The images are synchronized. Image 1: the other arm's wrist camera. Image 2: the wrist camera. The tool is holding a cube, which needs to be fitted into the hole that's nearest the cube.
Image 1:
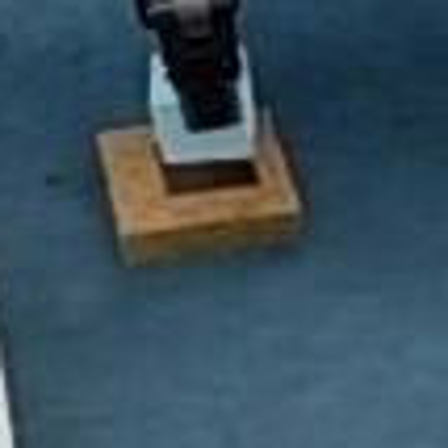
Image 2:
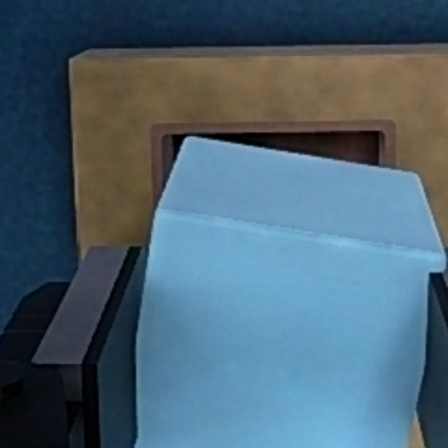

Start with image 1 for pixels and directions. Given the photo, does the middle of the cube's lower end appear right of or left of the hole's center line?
right
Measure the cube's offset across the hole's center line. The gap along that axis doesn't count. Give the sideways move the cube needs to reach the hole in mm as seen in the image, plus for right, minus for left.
-1.7 mm
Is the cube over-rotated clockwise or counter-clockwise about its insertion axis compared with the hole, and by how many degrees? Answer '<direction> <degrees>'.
clockwise 11
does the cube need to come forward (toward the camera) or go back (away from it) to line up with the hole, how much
back, 1.5 mm
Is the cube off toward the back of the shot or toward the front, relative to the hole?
Toward the front
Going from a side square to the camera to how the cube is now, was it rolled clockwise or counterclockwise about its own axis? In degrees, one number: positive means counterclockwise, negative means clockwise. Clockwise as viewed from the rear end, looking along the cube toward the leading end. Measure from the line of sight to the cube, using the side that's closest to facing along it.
-7
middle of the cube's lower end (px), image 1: (209,134)
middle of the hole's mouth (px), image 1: (206,163)
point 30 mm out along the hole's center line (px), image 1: (203,115)
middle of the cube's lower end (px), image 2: (283,262)
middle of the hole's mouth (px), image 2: (275,240)
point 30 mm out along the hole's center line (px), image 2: (270,292)
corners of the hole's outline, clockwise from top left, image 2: (160,134), (385,130), (386,343), (168,347)
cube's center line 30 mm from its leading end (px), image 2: (279,345)
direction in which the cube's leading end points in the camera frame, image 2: [-0.02, -0.24, 0.97]
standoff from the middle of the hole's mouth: 19.5 mm
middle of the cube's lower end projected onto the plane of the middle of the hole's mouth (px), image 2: (285,231)
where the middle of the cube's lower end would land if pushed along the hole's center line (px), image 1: (210,165)
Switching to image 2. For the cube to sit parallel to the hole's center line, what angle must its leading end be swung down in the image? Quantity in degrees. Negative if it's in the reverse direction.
5
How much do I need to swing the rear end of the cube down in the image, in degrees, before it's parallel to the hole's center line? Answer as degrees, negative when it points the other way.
-5
